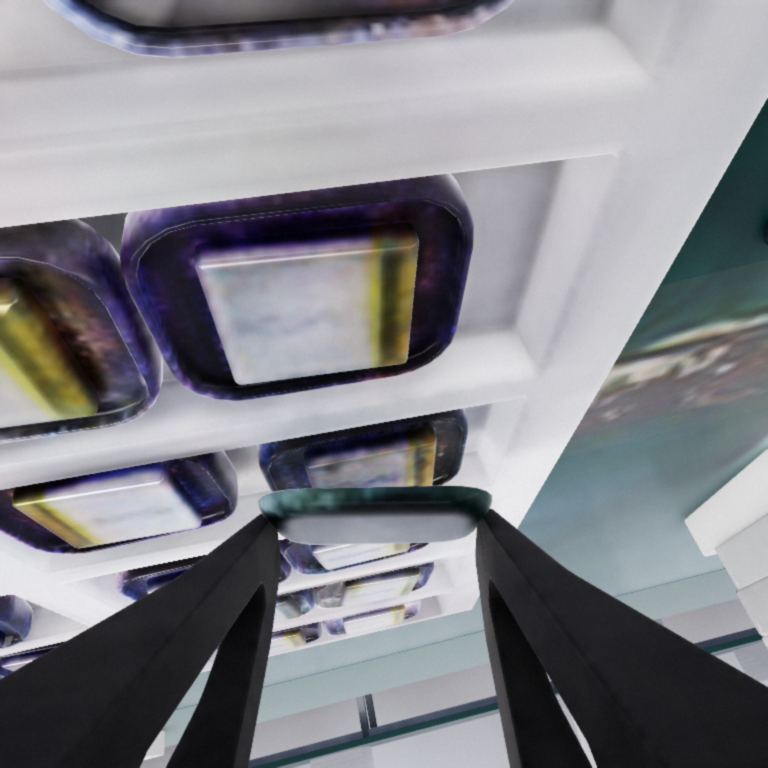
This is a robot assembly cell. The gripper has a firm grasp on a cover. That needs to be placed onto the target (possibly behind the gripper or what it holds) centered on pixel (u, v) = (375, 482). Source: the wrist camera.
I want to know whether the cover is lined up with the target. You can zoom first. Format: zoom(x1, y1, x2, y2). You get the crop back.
zoom(230, 330, 550, 650)
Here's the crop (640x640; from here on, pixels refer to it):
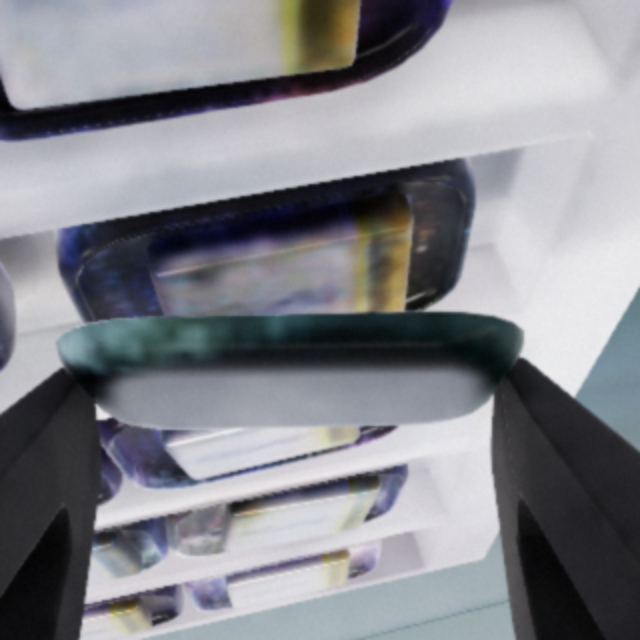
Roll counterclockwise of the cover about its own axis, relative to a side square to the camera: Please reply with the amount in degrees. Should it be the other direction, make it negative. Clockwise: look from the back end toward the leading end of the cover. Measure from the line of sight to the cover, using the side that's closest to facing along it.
1
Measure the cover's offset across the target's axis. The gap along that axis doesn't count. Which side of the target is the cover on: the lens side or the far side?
the lens side
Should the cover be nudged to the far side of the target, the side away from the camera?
Yes
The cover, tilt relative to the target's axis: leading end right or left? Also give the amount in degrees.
right, 12°
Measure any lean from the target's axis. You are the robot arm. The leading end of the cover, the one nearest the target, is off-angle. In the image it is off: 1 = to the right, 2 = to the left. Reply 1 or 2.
1
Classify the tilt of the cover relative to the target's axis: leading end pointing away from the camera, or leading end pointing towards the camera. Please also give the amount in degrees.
towards, 8°
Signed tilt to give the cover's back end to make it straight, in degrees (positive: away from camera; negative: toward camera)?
-8°
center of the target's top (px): (291, 304)
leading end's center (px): (293, 363)
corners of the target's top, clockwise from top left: (149, 280), (418, 224), (407, 324), (181, 373)
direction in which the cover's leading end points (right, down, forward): [-0.02, -0.89, 0.45]
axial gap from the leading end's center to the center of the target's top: 9.4 mm
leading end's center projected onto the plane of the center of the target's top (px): (275, 284)
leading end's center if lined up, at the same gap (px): (308, 380)
